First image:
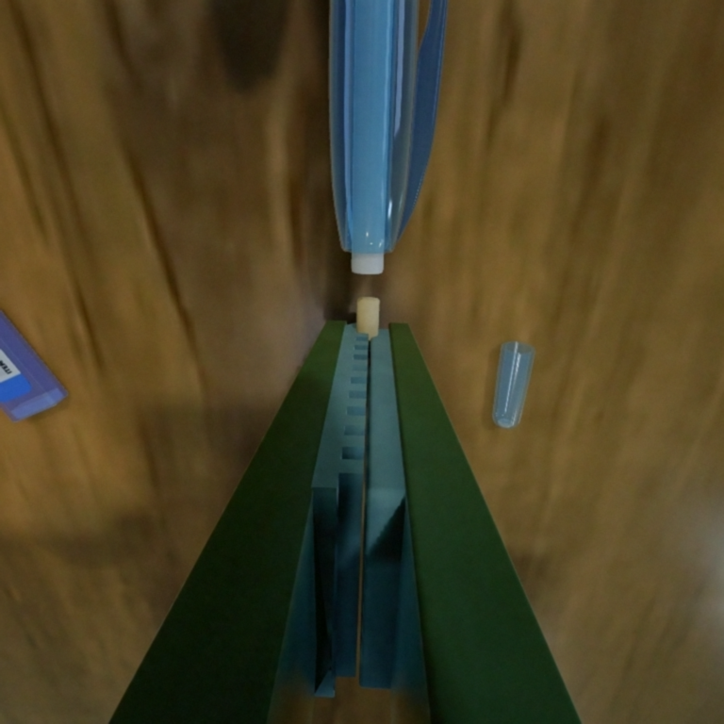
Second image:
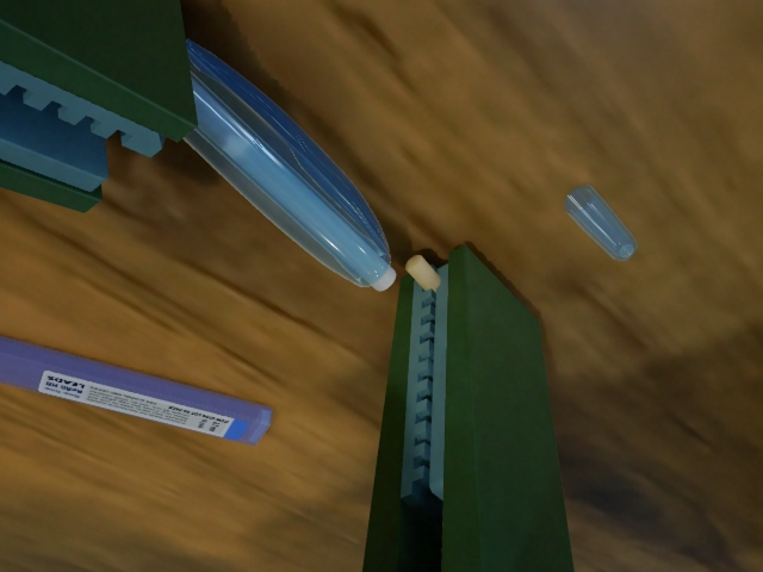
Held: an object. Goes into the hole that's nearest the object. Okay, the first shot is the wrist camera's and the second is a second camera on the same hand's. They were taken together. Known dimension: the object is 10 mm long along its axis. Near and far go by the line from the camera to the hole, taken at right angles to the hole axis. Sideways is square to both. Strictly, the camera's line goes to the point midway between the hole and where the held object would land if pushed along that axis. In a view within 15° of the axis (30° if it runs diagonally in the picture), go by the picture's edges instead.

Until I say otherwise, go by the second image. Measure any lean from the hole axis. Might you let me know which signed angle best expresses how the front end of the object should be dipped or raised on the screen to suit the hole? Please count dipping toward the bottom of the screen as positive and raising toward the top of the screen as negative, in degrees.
+4°
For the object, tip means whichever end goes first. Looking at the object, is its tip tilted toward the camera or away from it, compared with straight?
away
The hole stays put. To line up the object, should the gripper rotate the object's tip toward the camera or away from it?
Rotate the tip 4° toward the camera.
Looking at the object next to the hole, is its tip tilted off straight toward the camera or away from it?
Its tip is tilted off away from the camera.
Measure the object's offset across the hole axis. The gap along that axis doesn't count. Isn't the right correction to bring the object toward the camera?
Yes
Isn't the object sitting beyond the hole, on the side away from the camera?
Yes
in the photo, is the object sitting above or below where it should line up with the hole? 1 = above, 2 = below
1
